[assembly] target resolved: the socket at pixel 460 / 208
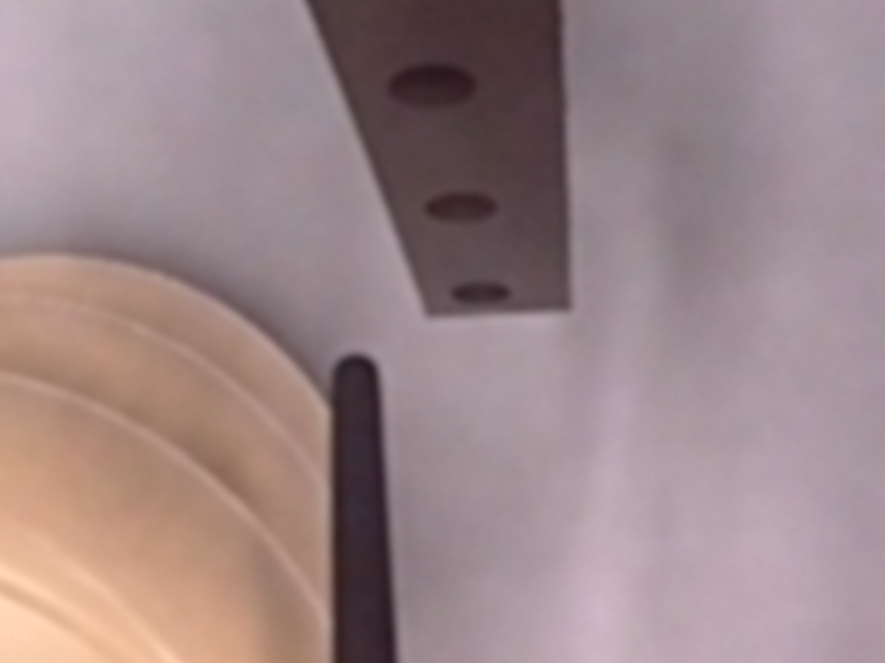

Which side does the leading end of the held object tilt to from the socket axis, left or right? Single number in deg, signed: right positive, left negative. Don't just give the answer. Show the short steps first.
Leading end at (355, 356)
20 mm back along its center line: (362, 572)
If it were straight, that would be at (358, 580)
The difference has a component of 5.0 px right
At about 11.99 px/mm, that's 5.0 / 11.99 = 0.4 mm
Its tail end leans asin(0.4 / 20) = 1° that way, so its leading end points left
Final answer: -1

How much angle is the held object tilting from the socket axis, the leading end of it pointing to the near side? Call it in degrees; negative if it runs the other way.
-8

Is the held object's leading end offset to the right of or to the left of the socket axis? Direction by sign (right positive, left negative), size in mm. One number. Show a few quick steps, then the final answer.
Leading end at (355, 356), socket at (460, 208)
Gap along the axis ≈ 13.4 mm
Pushed straight in, it lands at (353, 219)
Its miss has a component of 107.6 px left
Scale that way ≈ 11.28 px/mm
Offset = 107.6 / 11.28 = 9.5 mm
Final answer: -9.5

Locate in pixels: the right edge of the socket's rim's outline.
(497, 207)

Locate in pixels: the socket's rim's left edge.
(424, 208)
